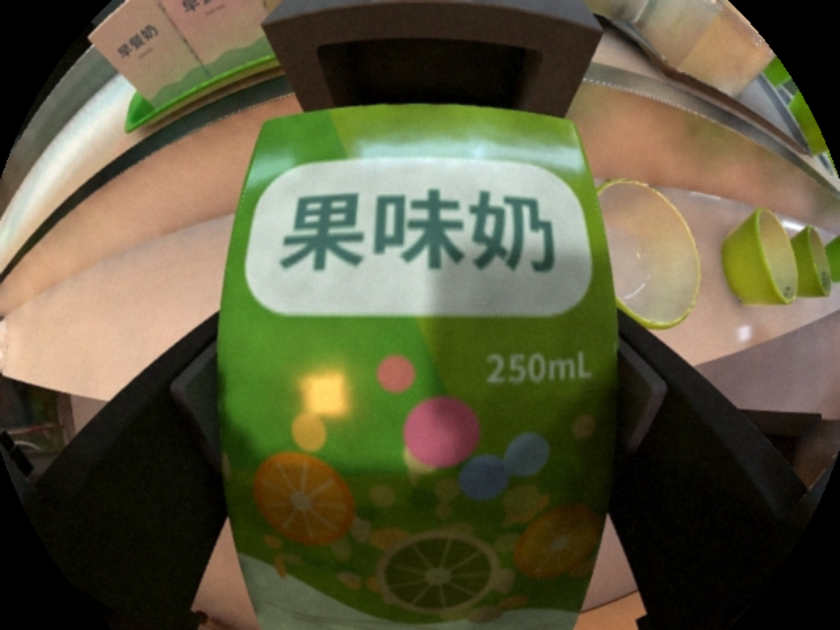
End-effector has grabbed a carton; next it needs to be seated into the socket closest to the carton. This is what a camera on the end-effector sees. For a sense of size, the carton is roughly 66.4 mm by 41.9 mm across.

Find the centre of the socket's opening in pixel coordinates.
(428, 91)
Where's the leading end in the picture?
(419, 161)
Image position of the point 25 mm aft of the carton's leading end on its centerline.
(418, 255)
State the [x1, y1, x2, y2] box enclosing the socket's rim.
[312, 46, 546, 141]
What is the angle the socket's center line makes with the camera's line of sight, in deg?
39.0
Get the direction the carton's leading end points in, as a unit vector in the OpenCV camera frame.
[0.01, -0.99, 0.15]
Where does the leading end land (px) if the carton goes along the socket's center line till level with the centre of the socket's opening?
(430, 77)
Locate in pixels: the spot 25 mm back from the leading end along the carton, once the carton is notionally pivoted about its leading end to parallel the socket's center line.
(407, 254)
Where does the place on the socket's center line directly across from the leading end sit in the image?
(417, 175)
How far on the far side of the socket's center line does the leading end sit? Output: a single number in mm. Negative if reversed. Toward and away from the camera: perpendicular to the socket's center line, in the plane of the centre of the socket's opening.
-6
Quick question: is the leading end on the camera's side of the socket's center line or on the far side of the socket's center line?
Camera's side
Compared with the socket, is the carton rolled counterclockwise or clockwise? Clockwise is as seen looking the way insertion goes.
Clockwise
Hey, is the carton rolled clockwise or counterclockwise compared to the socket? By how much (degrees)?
2.6 degrees clockwise
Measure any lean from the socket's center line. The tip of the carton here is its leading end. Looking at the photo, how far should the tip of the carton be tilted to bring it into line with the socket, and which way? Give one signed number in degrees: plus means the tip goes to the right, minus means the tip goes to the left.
5.3°
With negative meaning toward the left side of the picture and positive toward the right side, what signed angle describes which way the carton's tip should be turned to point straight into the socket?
+5.3°
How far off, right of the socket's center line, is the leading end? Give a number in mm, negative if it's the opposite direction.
0
